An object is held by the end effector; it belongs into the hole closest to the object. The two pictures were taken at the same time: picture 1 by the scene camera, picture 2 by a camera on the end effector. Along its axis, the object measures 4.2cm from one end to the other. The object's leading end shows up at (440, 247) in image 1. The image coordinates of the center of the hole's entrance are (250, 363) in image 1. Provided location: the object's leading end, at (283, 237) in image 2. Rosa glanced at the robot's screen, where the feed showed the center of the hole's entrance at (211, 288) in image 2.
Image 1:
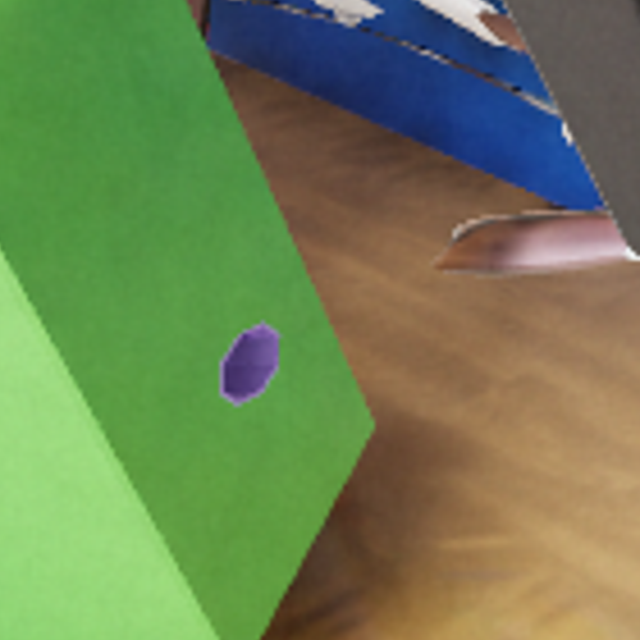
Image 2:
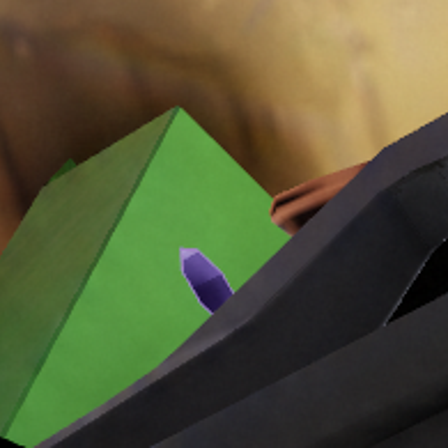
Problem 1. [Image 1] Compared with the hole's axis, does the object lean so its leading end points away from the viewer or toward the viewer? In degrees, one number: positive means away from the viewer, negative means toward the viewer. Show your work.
Leading end at (440, 247)
10 mm back along its center line: (559, 240)
If it were straight, that would be at (564, 240)
The difference has a component of 4.7 px toward the viewer
At about 5.5 px/mm, that's 4.7 / 5.5 = 0.9 mm
Its tail end leans asin(0.9 / 10) = 5° that way, so its leading end points away from the viewer
Final answer: 5
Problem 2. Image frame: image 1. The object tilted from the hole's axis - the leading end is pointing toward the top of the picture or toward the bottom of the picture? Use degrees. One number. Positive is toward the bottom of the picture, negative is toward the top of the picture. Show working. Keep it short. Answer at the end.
Leading end at (440, 247)
10 mm back along its center line: (559, 240)
If it were straight, that would be at (564, 240)
The difference has a component of 0.1 px toward the top of the picture
At about 14.02 px/mm, that's 0.1 / 14.02 = 0.0 mm
Its tail end leans asin(0.0 / 10) = 0° that way
Final answer: 0
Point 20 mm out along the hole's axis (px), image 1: (486, 353)
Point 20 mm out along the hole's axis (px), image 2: (361, 211)
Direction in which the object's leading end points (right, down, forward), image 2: [-0.80, 0.35, 0.49]
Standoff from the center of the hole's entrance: 16.8 mm
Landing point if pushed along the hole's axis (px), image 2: (156, 303)
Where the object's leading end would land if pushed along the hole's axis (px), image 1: (242, 259)
